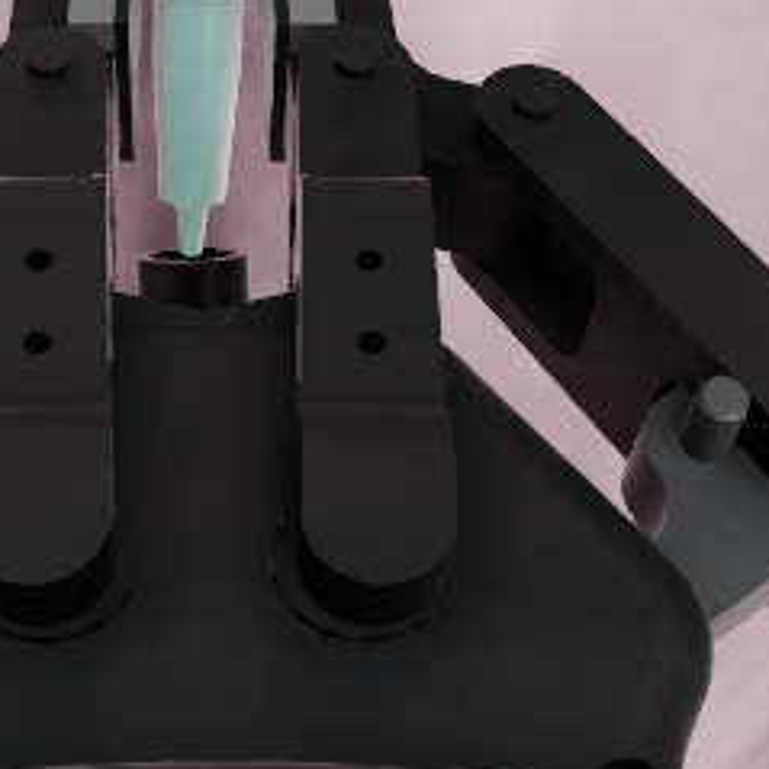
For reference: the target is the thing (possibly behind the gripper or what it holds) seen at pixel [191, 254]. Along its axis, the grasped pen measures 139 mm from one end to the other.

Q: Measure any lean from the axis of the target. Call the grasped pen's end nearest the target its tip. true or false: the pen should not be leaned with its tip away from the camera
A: true
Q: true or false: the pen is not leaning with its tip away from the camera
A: false
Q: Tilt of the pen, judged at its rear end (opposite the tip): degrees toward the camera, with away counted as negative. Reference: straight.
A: 8°
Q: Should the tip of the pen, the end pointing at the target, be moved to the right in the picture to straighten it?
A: Yes
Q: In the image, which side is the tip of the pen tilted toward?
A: Left
